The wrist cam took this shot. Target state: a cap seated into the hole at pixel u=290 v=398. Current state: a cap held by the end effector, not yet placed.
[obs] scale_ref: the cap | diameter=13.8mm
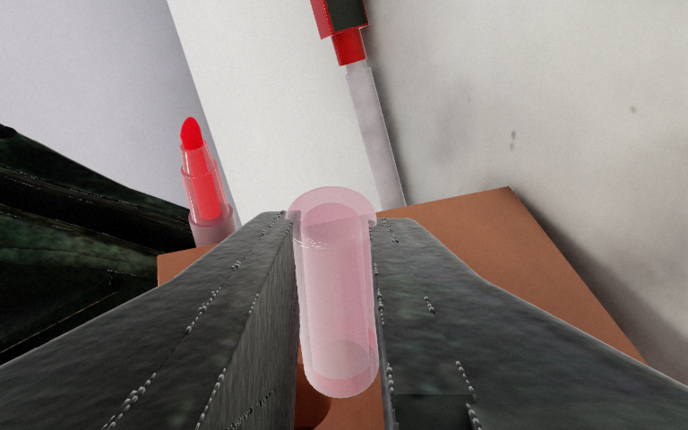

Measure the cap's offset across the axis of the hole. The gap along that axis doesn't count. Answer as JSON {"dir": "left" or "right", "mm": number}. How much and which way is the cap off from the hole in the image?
{"dir": "right", "mm": 10}
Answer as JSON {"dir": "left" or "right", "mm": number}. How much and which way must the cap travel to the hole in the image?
{"dir": "left", "mm": 10}
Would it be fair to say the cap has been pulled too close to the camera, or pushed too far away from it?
pushed
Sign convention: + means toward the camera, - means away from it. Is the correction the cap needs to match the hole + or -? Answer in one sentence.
The correction is +.
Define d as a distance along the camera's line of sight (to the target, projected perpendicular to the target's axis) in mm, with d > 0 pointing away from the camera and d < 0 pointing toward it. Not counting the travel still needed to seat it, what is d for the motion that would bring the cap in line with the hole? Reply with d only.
-3
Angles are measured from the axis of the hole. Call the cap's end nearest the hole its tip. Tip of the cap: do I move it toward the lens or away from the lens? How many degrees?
Toward the lens, 4°
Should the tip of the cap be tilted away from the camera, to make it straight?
No
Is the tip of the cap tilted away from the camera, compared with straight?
Yes
